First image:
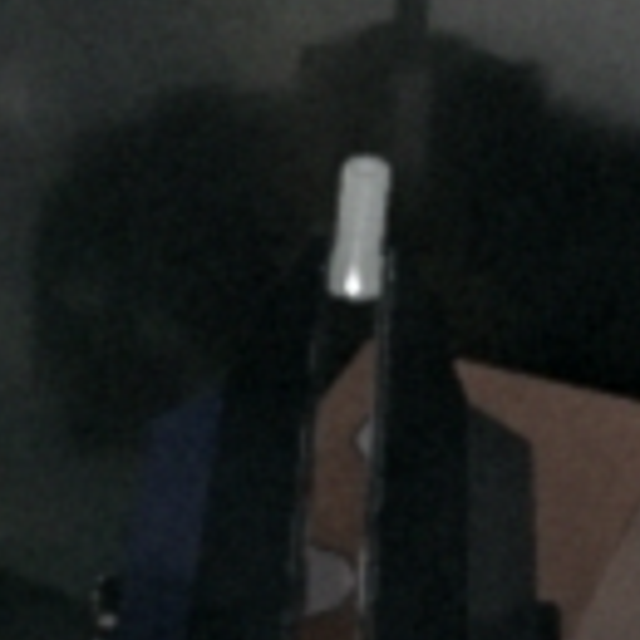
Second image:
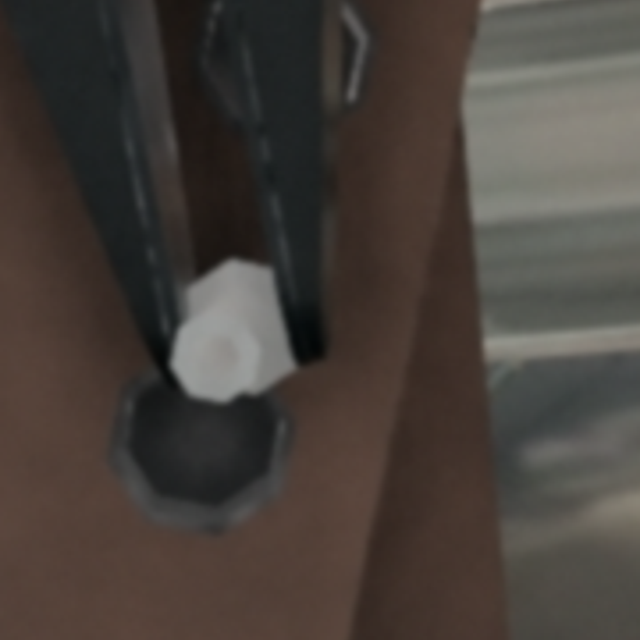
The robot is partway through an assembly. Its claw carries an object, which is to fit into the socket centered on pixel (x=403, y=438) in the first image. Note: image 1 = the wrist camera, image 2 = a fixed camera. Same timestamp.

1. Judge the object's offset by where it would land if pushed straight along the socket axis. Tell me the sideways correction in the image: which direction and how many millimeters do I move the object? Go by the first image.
Right, 3.9 mm
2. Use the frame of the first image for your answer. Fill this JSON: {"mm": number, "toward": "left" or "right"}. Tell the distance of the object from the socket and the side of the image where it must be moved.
{"mm": 3.9, "toward": "right"}
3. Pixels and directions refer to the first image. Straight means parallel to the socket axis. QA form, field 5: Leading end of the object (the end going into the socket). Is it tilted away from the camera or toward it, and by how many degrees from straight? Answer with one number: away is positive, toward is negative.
-1.8°
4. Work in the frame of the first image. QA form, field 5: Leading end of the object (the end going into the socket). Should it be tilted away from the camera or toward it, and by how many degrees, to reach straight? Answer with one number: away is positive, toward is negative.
1.8°
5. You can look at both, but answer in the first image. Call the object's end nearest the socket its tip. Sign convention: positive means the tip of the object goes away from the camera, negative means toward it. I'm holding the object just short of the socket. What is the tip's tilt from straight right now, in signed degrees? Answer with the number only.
-1.8
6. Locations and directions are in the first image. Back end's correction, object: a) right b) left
b
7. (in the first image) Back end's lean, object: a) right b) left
a
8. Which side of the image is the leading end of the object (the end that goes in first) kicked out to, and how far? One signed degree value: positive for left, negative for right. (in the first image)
7.2°
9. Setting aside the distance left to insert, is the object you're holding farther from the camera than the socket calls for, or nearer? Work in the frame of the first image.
Nearer
